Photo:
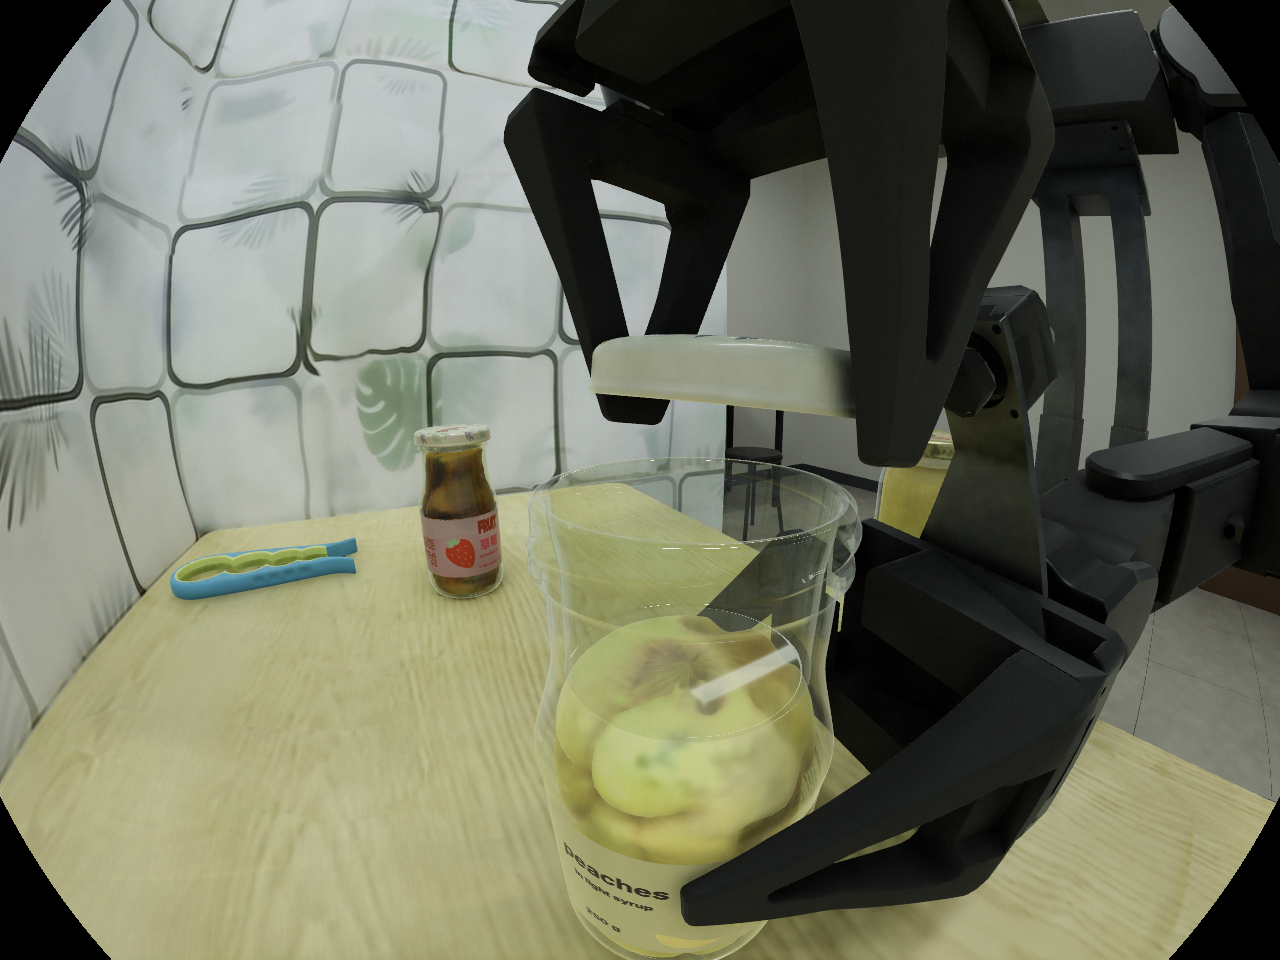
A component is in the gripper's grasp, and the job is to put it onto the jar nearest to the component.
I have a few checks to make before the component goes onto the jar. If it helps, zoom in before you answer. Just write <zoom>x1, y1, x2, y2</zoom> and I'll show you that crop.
<zoom>450, 70, 1230, 850</zoom>
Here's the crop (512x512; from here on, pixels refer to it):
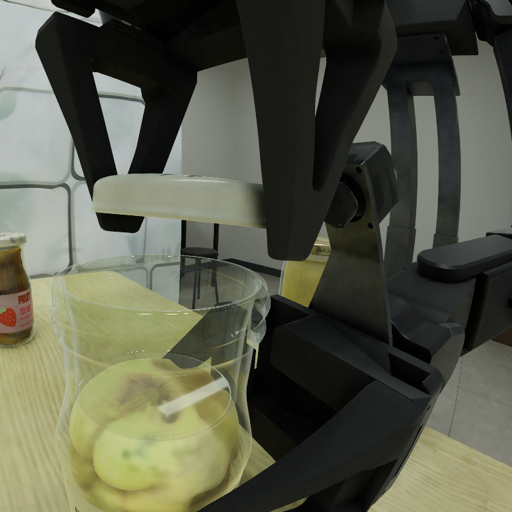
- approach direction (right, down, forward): [0.01, 0.97, 0.23]
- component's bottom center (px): (198, 220)
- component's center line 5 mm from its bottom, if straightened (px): (198, 202)
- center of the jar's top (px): (159, 273)

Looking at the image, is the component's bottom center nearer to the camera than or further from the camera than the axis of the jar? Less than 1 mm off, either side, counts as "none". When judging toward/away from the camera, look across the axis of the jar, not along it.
further

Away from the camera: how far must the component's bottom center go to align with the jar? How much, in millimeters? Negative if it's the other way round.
-12
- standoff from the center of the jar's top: 13 mm
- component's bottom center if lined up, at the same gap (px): (160, 222)
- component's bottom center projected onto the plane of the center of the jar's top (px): (196, 264)

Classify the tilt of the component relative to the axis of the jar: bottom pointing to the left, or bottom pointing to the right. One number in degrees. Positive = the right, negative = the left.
-4

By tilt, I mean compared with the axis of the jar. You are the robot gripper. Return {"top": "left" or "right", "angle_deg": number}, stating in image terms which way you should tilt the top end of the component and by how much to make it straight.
{"top": "left", "angle_deg": 4}
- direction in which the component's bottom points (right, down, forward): [-0.07, 0.98, 0.18]
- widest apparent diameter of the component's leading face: 217 px
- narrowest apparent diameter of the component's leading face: 5 px

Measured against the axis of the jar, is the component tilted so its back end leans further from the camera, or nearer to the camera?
further

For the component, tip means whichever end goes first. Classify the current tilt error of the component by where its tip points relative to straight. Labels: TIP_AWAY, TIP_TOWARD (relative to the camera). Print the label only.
TIP_TOWARD
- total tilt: 5°
